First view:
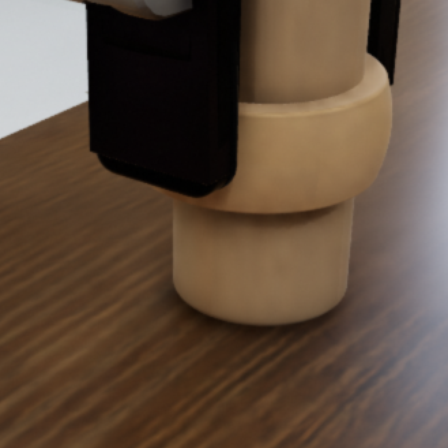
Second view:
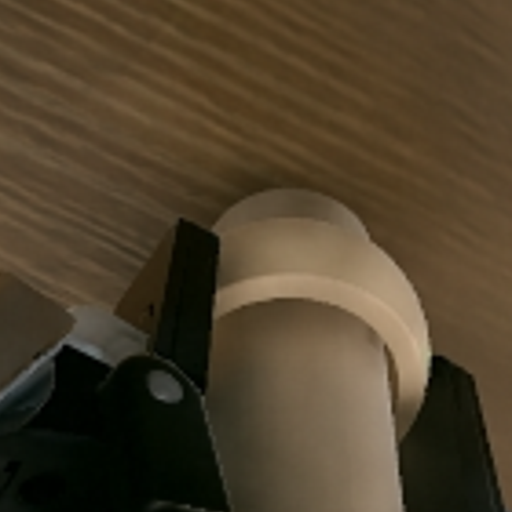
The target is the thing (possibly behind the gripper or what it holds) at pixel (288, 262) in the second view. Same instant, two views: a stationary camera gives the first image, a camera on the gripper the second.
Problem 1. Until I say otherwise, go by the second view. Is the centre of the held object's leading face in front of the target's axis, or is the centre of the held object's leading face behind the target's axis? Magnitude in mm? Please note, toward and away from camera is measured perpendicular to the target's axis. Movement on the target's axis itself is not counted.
2 mm in front
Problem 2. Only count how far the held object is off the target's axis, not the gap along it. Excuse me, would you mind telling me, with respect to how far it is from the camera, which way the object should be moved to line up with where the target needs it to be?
Farther from the camera
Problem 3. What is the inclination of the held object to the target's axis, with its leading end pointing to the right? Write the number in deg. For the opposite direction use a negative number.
0
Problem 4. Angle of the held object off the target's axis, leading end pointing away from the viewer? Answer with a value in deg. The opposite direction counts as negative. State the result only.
-1
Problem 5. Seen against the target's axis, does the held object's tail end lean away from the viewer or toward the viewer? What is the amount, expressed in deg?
1° away
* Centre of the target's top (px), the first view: (260, 278)
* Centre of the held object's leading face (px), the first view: (253, 160)
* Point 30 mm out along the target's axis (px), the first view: (267, 111)
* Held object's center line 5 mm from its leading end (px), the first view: (255, 131)
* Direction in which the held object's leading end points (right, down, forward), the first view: [-0.04, 0.88, 0.48]
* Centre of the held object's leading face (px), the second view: (289, 324)
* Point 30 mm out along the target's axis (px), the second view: (289, 366)
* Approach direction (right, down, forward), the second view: [-0.06, -0.49, 0.87]
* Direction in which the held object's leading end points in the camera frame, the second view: [-0.05, -0.49, 0.87]
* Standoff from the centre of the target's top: 22 mm
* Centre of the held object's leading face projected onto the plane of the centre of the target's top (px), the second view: (289, 252)
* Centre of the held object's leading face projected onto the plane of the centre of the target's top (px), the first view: (249, 278)
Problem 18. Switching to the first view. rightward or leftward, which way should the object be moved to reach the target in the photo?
rightward
